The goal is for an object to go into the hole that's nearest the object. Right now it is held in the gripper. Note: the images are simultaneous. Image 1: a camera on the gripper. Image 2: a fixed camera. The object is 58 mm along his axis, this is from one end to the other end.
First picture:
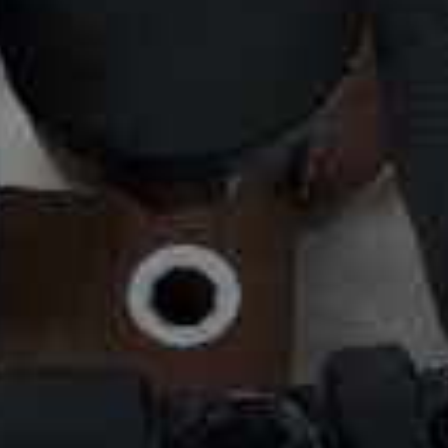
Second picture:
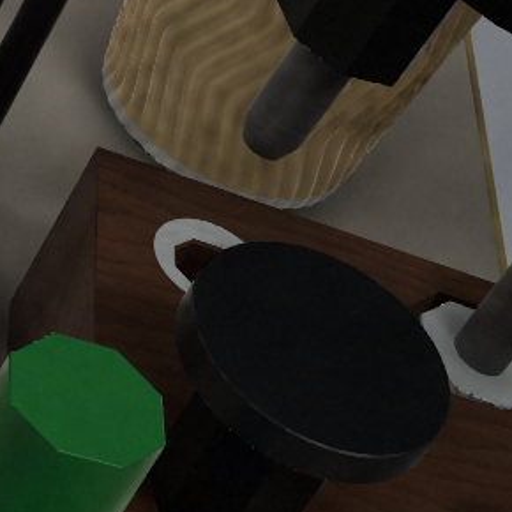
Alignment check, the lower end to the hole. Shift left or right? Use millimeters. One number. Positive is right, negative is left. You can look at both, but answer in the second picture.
3
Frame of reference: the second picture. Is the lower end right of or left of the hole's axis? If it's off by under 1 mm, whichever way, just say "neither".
left
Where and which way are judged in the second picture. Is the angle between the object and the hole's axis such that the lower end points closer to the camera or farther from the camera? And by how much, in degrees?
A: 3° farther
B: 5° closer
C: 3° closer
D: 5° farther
C
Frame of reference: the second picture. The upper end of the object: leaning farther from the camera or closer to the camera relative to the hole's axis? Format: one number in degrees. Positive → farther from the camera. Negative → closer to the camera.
3
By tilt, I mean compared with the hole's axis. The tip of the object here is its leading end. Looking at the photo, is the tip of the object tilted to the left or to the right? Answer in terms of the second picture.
To the left.
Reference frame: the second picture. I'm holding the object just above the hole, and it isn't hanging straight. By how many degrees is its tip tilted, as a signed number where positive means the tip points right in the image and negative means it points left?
-4°
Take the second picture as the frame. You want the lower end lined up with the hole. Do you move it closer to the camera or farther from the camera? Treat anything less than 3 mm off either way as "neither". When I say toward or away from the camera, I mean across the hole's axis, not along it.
farther
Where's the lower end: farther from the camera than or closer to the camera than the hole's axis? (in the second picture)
closer
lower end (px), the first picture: [171, 205]
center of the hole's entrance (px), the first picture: [184, 294]
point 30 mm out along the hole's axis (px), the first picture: [186, 222]
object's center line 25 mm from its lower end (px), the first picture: [173, 133]
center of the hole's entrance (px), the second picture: [211, 263]
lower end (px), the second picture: [261, 144]
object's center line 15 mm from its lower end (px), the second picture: [311, 75]
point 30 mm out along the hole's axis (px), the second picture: [293, 129]
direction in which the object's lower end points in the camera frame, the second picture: [-0.52, 0.68, 0.51]
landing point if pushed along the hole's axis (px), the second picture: [187, 266]
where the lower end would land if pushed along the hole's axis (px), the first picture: [171, 272]
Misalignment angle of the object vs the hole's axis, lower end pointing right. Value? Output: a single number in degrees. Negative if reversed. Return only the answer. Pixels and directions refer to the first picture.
-1
